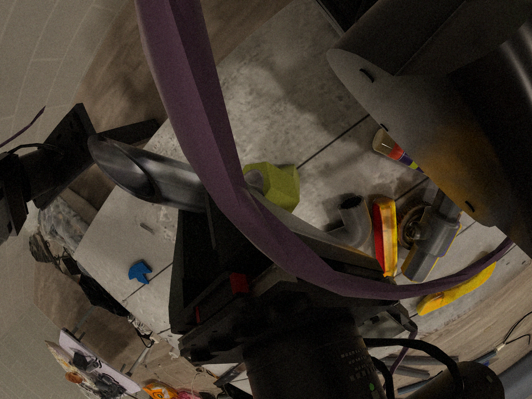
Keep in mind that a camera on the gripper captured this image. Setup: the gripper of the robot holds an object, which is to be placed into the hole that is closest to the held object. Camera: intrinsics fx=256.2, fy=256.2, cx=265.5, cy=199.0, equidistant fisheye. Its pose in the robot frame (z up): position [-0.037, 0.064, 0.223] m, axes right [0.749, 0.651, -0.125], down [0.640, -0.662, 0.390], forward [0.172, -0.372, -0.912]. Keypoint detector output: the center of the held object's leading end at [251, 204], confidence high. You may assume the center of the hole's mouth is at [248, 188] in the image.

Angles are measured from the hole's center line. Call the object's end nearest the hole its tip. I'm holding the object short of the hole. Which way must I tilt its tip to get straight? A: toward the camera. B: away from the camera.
A
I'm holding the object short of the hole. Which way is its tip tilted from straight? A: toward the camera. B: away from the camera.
B
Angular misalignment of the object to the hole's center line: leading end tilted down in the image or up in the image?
up
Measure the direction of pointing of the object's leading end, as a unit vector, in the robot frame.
[0.78, 0.07, -0.62]
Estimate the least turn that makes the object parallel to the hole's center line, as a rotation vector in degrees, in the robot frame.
[-2, -5, -3]
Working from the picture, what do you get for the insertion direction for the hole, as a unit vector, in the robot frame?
[0.83, 0.00, -0.56]
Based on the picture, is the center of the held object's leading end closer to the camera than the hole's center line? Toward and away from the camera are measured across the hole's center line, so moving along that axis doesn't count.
yes
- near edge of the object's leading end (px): [263, 210]
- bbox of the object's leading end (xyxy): [239, 185, 265, 223]
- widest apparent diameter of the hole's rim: 37 px
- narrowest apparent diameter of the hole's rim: 22 px
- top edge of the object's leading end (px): [257, 186]
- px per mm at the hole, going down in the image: 1.3
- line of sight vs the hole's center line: 54 degrees
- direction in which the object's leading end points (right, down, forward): [0.71, 0.21, 0.68]
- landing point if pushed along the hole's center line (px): [257, 206]
